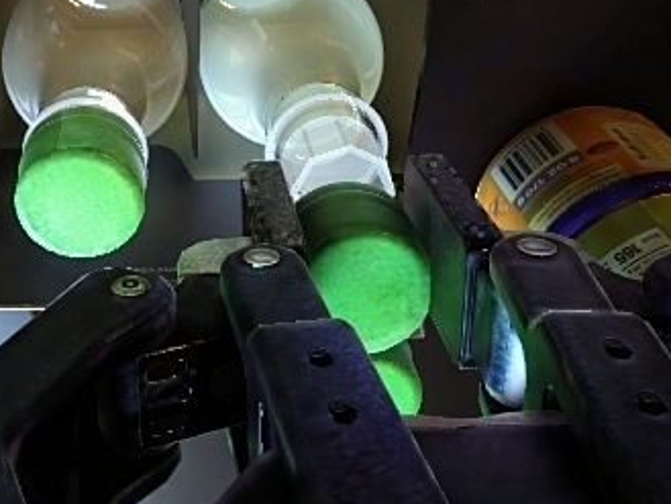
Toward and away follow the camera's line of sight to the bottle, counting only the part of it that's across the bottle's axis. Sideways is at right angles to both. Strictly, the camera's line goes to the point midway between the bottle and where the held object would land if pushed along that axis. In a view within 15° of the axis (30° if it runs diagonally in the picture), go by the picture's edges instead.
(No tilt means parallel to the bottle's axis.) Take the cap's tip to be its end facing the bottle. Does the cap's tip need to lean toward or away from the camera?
It needs to lean toward the camera.

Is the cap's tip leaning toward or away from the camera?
It's leaning away from the camera.

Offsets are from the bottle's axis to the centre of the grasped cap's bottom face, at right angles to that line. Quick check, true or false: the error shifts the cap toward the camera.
False

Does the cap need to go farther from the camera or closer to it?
Closer to the camera, by 2.6 mm.

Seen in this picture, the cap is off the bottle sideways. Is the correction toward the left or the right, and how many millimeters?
Toward the right, 3.4 mm

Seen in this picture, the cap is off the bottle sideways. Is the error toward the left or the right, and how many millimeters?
Toward the left, 3.4 mm
